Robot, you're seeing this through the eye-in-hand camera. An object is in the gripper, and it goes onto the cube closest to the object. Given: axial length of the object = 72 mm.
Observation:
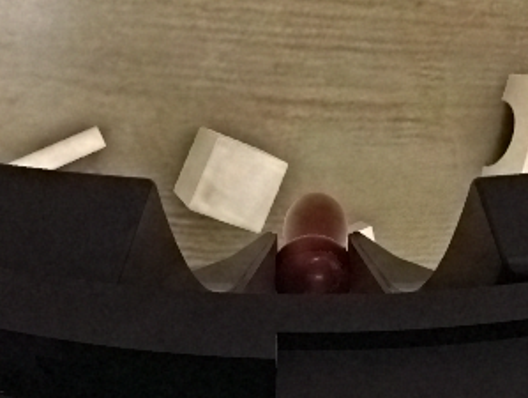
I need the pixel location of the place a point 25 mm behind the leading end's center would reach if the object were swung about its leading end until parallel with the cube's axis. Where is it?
(352, 239)
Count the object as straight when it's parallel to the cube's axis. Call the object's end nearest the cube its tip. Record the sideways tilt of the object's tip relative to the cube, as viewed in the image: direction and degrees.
Right, 24.4°
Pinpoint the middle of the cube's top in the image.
(240, 187)
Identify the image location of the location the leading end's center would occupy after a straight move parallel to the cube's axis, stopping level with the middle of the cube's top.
(273, 192)
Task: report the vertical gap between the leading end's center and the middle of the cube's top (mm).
38.2
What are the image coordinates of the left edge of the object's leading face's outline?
(287, 218)
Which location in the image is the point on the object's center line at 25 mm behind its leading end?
(315, 236)
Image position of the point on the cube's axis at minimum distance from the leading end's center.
(278, 214)
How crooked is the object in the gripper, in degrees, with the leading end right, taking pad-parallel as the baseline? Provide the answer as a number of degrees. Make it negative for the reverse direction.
0.6
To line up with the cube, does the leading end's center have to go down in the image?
no
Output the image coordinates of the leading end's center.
(316, 218)
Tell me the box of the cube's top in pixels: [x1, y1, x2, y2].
[189, 136, 290, 234]
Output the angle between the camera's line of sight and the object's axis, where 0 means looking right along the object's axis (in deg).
12.4
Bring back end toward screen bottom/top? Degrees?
Toward screen bottom, 3.9°
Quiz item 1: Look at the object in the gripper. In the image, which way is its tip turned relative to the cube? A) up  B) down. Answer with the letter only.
B
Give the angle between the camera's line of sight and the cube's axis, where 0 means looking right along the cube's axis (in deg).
22.3
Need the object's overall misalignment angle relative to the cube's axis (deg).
24.7
